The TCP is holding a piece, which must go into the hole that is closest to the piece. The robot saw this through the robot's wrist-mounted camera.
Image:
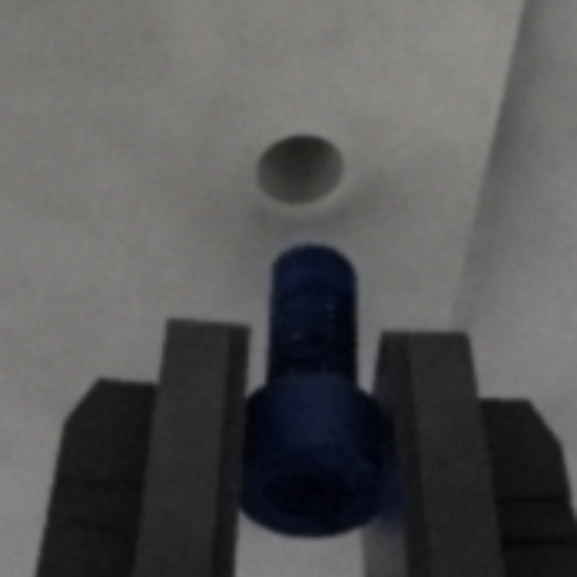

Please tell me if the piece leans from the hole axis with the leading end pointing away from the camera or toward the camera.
Away
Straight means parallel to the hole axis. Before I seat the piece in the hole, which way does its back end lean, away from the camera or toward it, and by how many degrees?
Toward the camera, by 2 degrees.
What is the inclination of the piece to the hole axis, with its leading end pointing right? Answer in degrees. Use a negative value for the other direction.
8
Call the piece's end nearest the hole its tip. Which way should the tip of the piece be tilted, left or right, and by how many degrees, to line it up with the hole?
Left, 8 degrees
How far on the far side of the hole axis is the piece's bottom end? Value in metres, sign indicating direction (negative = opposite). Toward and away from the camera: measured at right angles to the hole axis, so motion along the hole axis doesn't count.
-0.0050
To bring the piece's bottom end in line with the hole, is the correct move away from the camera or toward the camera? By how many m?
Away, 0.0050 m
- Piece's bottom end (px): [314, 273]
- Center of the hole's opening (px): [300, 171]
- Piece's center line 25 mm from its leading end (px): [309, 479]
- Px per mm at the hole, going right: 9.5
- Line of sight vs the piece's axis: 41°
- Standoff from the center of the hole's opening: 0.0218 m
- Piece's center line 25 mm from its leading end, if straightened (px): [356, 479]
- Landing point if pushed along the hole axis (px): [286, 135]
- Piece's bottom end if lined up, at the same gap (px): [329, 311]
